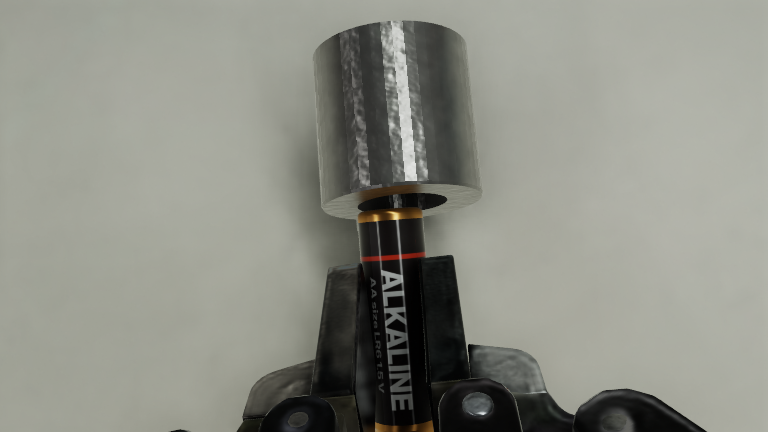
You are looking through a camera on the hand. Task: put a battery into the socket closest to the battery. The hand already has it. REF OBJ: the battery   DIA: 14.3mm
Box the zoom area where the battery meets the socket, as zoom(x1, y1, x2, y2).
zoom(180, 62, 550, 432)
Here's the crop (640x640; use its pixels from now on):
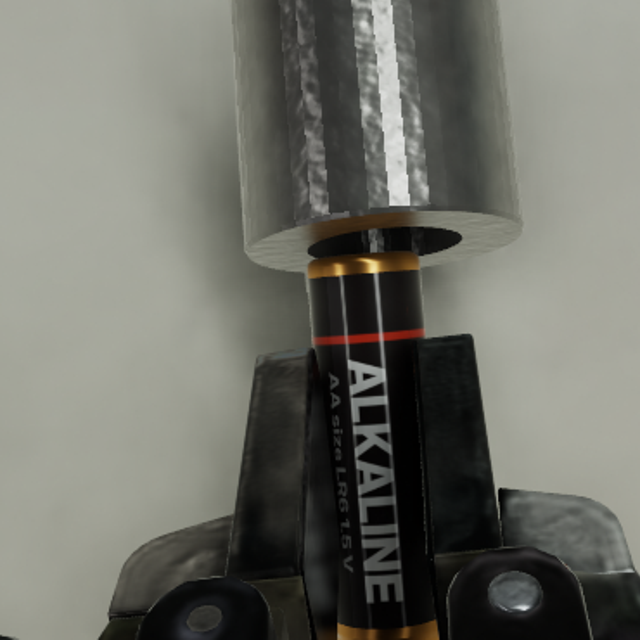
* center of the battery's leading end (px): (362, 255)
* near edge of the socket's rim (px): (383, 227)
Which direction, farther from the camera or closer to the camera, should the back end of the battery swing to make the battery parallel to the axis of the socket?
closer
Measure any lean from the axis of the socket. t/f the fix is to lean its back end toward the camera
true
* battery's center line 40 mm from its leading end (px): (388, 580)
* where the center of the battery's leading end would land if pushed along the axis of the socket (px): (361, 244)
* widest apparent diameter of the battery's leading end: 113 px
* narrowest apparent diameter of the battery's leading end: 4 px
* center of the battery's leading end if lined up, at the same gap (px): (385, 256)
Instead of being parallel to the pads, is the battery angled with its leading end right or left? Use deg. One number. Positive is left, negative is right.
-3
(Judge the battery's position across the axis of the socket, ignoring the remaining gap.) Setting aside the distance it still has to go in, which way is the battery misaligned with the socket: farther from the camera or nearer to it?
Nearer
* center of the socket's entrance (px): (384, 245)
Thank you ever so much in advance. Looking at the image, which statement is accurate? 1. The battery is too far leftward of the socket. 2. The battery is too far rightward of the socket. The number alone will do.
1
